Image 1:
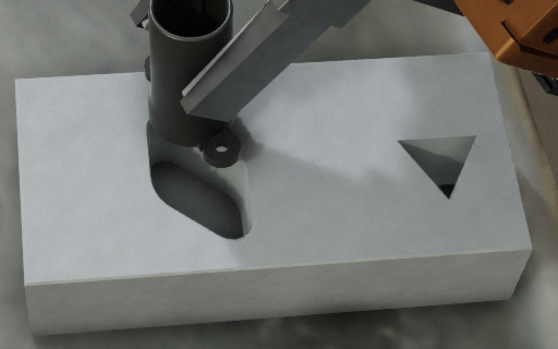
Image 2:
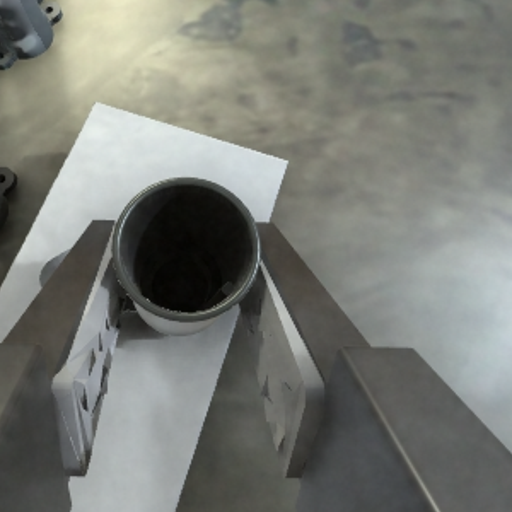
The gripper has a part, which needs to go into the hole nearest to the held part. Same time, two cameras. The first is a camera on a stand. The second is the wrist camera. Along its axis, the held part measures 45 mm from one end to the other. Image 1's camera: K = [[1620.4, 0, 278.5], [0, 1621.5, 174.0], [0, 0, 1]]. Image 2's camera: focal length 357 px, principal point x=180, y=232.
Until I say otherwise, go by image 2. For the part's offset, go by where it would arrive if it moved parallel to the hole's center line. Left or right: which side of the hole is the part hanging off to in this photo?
right
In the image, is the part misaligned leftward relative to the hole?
No
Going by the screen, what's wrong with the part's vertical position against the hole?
It's low
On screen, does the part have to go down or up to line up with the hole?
Up
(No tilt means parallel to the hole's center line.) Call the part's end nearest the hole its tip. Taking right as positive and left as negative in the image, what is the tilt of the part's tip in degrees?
-3.8°
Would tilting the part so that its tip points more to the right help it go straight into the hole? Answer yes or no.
yes
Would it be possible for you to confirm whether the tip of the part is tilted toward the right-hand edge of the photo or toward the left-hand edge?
It is tilted toward the left-hand edge.
